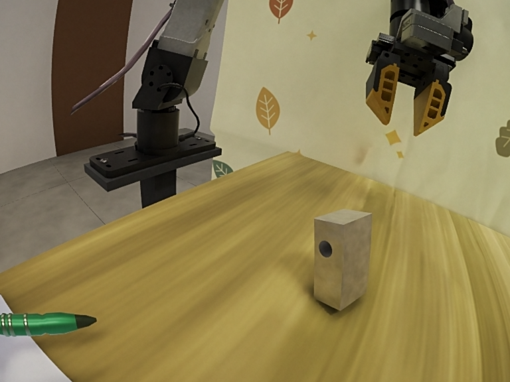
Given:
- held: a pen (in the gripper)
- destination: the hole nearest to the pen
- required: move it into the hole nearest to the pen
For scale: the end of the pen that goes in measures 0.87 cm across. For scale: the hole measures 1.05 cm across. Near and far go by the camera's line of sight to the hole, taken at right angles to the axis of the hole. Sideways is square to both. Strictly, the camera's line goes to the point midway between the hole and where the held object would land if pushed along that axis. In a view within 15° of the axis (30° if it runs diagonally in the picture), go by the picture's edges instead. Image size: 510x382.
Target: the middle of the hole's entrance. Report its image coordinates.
[325, 249]

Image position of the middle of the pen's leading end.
[96, 319]

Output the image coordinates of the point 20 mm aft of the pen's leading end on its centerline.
[50, 323]

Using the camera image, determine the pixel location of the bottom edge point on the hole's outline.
[328, 257]

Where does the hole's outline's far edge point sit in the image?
[319, 251]

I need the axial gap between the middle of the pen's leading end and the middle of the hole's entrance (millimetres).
123

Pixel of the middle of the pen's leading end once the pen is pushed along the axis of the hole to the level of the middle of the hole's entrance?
[319, 250]

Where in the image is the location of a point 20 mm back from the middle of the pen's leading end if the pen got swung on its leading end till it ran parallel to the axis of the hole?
[54, 326]

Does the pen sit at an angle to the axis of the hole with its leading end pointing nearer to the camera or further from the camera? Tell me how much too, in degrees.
15 deg further

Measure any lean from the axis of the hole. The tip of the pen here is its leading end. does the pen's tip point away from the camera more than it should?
yes

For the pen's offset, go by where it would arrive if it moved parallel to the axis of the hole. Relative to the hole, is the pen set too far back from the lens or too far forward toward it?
Too far back from the lens, 5 mm.

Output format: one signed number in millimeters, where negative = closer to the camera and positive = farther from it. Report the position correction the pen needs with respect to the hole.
-5
